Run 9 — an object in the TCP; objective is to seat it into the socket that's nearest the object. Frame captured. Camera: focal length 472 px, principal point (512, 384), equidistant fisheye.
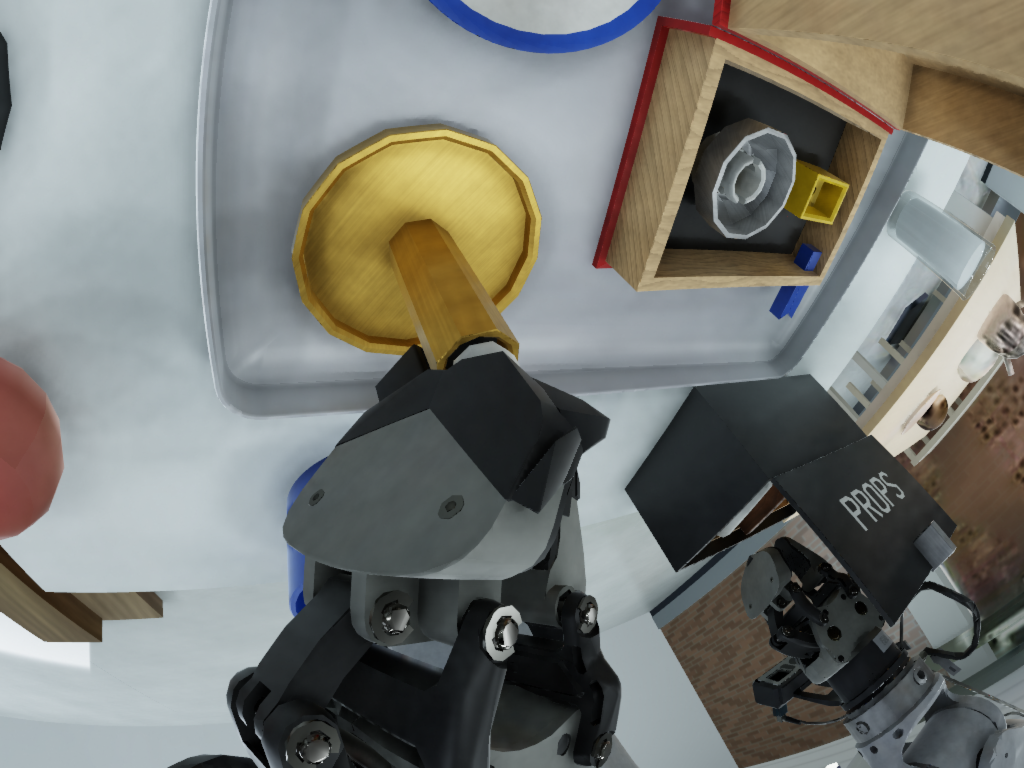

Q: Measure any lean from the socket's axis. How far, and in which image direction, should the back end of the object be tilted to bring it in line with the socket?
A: 3° to the right

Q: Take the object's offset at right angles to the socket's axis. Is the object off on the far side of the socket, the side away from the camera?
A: No

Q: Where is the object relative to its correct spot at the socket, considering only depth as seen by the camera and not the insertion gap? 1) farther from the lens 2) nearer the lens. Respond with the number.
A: 2
